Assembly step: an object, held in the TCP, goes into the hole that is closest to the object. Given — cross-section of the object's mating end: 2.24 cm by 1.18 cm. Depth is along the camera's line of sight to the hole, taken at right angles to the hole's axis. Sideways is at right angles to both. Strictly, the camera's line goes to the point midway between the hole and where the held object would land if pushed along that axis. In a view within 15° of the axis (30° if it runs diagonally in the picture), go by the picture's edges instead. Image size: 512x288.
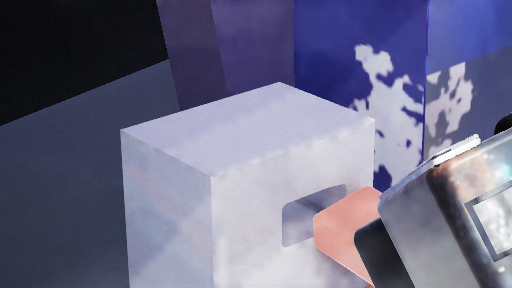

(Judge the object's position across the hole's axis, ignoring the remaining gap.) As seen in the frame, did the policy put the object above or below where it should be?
Above

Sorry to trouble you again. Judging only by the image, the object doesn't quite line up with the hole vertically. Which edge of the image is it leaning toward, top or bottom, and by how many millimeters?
Top, 4 mm

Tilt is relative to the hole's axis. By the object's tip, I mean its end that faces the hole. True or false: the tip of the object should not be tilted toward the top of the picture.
True

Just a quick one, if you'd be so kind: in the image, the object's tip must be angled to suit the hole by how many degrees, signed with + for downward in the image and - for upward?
+5°

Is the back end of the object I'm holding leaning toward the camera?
No.

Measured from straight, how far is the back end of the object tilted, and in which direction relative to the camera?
4°, away from the camera

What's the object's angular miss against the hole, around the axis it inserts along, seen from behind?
10 degrees counterclockwise

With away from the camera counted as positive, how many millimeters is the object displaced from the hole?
8 mm
